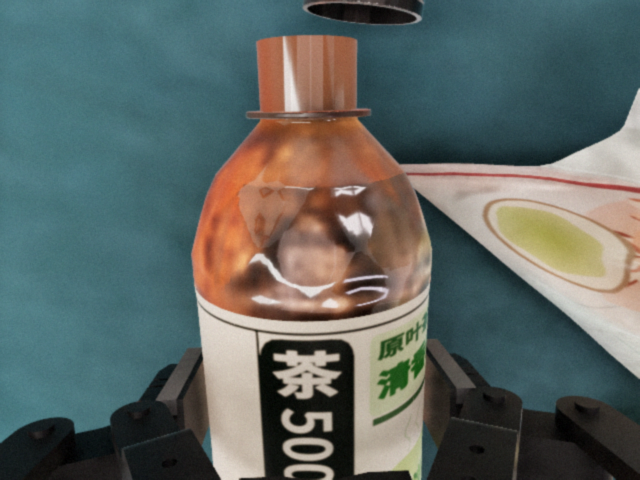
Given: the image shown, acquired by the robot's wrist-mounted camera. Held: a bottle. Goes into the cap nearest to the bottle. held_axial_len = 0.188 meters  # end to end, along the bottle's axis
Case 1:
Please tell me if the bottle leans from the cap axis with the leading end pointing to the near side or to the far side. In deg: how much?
1° to the far side
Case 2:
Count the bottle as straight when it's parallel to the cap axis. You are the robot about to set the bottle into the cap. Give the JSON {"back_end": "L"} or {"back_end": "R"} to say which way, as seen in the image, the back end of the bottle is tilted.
{"back_end": "R"}
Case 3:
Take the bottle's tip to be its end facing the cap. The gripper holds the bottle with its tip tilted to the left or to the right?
The tip is tilted to the left.
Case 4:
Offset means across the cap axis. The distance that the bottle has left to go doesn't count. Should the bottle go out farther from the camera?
Yes
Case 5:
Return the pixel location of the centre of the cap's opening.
(361, 14)
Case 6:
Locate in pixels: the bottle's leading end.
(306, 41)
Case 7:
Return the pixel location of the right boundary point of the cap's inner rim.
(416, 20)
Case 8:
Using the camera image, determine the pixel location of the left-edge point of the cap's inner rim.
(307, 8)
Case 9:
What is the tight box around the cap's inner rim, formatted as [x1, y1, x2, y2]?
[307, 3, 417, 24]
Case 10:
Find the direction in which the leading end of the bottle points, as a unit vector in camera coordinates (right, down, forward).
[-0.02, -0.96, -0.29]
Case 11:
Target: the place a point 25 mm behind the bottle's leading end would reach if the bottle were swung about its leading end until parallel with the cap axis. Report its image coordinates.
(298, 143)
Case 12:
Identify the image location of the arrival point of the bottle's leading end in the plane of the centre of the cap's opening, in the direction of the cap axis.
(309, 7)
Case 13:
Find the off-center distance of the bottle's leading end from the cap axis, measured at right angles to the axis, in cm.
1.3
